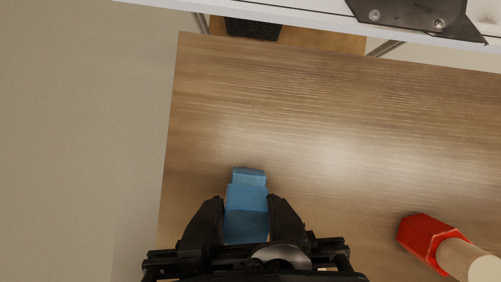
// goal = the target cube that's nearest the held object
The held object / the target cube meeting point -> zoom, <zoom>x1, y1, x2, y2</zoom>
<zoom>210, 150, 310, 250</zoom>
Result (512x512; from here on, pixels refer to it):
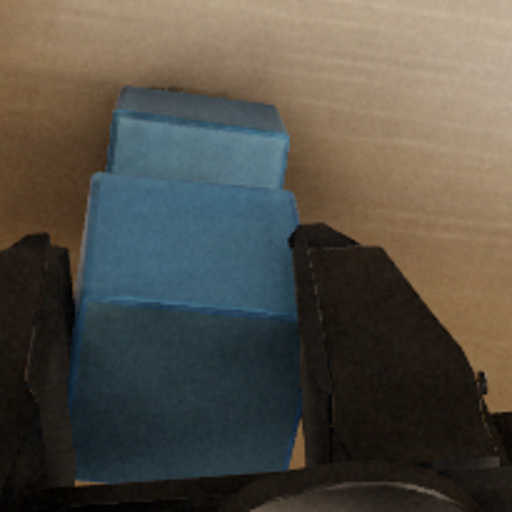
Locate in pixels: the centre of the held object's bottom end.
(181, 262)
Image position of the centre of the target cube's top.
(191, 211)
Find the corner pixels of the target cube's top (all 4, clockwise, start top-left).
(111, 109), (292, 130), (269, 312), (89, 291)
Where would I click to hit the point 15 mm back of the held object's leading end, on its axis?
(182, 330)
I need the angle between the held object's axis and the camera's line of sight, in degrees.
35
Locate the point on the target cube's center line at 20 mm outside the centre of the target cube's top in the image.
(191, 243)
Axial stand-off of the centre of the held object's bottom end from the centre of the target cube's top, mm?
Unclear from nearly end-on: about 17 to 39 mm. A side view would settle it.
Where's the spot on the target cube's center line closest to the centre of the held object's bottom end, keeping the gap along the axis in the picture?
(192, 263)
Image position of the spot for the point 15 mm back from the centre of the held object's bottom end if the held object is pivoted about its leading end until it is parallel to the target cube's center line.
(180, 294)
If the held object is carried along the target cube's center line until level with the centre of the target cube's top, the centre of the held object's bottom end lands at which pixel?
(181, 209)
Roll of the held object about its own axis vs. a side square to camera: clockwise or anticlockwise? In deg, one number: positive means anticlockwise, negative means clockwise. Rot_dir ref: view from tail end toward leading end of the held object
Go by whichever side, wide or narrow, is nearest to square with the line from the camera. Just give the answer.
-9
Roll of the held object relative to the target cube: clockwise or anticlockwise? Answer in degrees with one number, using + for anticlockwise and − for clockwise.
-1
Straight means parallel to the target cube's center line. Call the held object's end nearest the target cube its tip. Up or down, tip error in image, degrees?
Up 19°
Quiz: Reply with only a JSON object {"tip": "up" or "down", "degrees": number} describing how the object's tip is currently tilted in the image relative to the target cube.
{"tip": "up", "degrees": 19}
